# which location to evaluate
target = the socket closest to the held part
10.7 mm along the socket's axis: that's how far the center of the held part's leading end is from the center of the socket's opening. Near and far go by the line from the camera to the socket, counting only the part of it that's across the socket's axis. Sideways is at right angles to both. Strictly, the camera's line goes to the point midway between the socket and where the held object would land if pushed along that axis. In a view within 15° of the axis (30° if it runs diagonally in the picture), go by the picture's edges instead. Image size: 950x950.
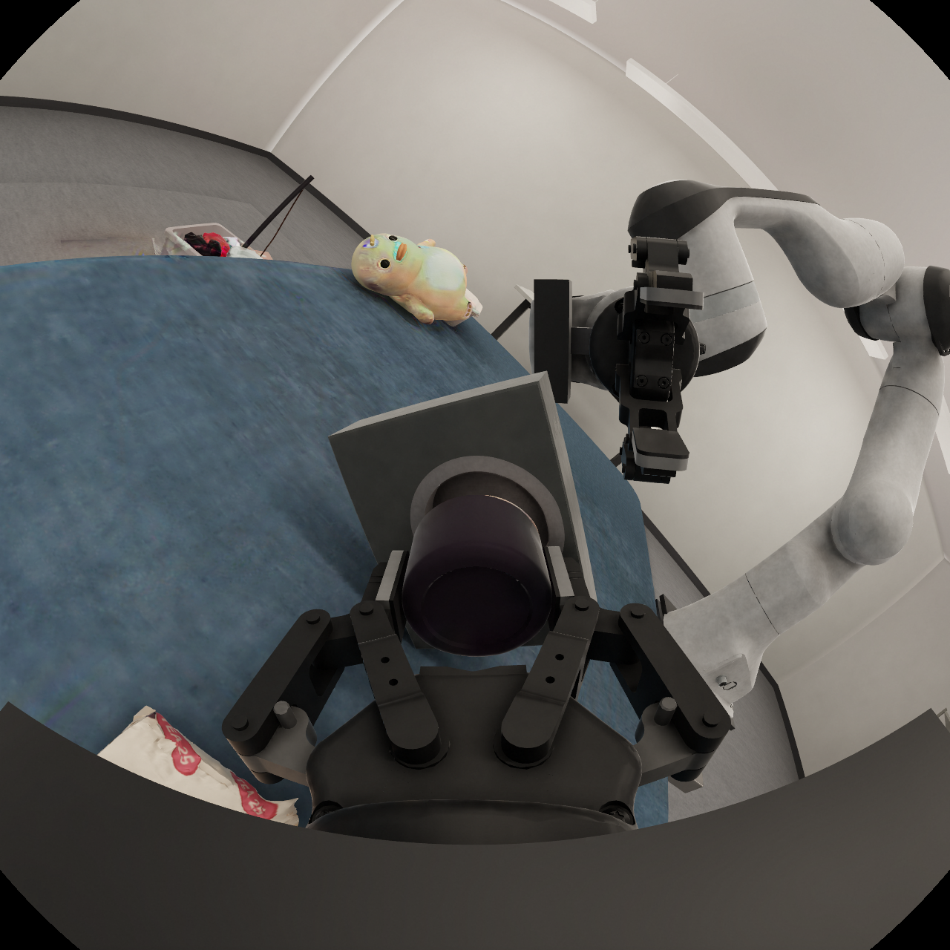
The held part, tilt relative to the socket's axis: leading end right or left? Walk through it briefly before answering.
Leading end at [477, 550]
30 mm back along its center line: [477, 591]
If it were straight, that would be at [458, 588]
The difference has a component of 17.9 px right
At about 2.53 px/mm, that's 17.9 / 2.53 = 7.1 mm
Its tail end leans asin(7.1 / 30) = 14° that way, so its leading end points left
Answer: left

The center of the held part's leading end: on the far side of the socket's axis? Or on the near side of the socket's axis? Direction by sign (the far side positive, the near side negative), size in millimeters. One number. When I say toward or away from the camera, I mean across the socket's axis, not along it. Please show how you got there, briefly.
Leading end at [477, 550], socket at [484, 531]
Gap along the axis ≈ 10.7 mm
Pushed straight in, it lands at [483, 539]
Its miss has a component of 7.3 px to the far side
Scale that way ≈ 1.78 px/mm
Offset = 7.3 / 1.78 = 4.1 mm
Answer: 4.1

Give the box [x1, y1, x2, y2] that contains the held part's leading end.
[415, 493, 540, 599]

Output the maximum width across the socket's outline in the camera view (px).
128 px

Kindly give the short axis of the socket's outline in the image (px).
107 px

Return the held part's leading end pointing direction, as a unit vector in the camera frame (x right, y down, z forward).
[0.01, -0.38, 0.93]
